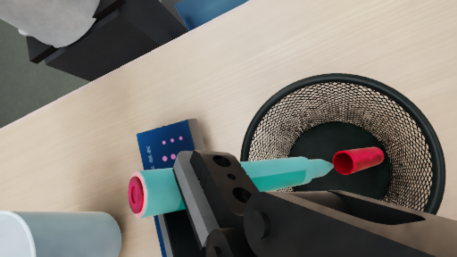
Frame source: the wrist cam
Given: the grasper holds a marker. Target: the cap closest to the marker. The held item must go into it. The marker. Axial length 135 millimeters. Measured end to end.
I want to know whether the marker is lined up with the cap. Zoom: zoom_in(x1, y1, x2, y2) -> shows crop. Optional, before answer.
zoom_in(270, 100, 370, 200)
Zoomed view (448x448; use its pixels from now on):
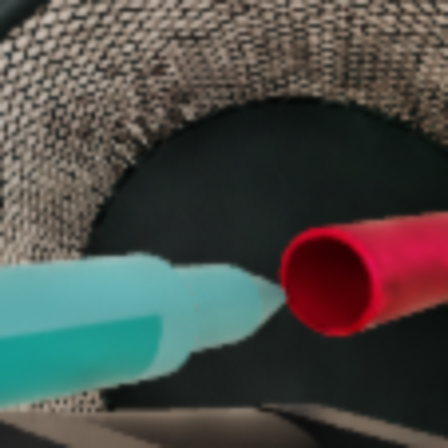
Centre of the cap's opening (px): x=326, y=282
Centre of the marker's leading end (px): x=277, y=295
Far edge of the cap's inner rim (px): x=287, y=291
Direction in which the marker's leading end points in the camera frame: [0.76, 0.02, 0.65]
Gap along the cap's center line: 6 mm
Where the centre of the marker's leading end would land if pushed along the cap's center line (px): x=300, y=290
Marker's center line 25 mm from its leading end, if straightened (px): x=172, y=319
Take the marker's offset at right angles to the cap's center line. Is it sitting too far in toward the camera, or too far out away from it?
Too far out away from it
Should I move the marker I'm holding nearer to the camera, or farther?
I should move it nearer.
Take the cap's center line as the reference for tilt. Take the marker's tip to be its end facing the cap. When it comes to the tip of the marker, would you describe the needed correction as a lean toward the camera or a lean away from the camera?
Toward
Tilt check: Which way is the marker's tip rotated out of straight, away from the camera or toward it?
The tip is rotated 7° away from the camera.
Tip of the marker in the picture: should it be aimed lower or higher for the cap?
higher
